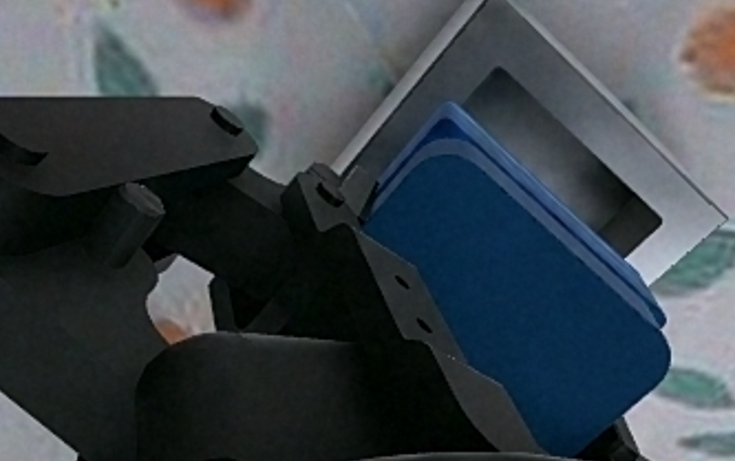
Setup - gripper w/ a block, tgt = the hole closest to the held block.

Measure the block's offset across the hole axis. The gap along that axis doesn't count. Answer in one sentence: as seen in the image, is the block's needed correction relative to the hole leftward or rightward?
Its needed correction is rightward.
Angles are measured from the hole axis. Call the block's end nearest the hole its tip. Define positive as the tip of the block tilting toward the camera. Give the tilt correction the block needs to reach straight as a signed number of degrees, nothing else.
6.5
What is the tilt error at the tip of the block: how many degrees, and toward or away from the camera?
6.5° away from the camera
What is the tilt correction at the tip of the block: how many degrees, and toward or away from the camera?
6.5° toward the camera
